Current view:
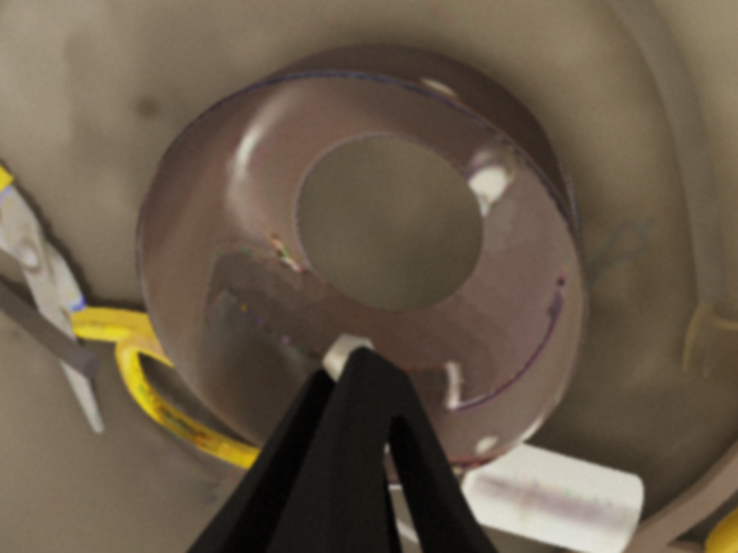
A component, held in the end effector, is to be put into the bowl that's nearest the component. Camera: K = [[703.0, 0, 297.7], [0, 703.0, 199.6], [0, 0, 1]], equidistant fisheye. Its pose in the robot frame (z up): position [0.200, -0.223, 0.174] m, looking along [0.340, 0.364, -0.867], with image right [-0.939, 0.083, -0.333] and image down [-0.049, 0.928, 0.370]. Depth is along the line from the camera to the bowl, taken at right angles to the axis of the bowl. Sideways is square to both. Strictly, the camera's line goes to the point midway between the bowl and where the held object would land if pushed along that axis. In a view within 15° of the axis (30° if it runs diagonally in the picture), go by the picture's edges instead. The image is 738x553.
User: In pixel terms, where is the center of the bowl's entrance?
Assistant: (343, 311)

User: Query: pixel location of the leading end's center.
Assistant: (354, 354)

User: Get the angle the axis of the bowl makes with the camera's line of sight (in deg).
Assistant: 35°

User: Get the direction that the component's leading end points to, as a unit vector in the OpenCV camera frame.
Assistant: [0.34, -0.36, 0.87]

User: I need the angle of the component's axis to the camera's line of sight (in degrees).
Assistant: 37°

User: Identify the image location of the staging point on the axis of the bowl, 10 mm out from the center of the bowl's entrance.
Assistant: (330, 335)

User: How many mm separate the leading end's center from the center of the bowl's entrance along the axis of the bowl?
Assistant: 12.1 mm

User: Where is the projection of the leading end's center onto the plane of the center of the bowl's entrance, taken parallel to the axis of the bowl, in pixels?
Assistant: (369, 324)

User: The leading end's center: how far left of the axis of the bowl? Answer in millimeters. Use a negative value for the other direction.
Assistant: -6.3

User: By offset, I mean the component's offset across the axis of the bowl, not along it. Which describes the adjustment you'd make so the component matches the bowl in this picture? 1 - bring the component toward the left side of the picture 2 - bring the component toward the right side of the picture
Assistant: 1

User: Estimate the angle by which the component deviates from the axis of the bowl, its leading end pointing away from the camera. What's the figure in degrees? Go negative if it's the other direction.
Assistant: 0

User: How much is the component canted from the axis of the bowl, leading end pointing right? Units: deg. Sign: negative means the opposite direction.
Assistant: 0

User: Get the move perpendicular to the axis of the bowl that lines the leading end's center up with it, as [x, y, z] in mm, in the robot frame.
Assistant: [5.6, -2.7, 0.0]

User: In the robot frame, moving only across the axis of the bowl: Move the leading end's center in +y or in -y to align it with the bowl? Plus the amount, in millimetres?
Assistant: -y, 2.7 mm

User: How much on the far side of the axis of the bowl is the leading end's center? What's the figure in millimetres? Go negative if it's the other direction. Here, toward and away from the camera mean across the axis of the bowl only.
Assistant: 0.0

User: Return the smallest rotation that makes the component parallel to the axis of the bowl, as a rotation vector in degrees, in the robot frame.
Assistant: [-1, 0, 0]

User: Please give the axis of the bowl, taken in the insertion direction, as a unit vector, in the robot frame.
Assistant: [0.00, 0.00, -1.00]

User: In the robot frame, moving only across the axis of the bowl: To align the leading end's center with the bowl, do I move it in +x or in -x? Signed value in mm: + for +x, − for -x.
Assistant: 5.6
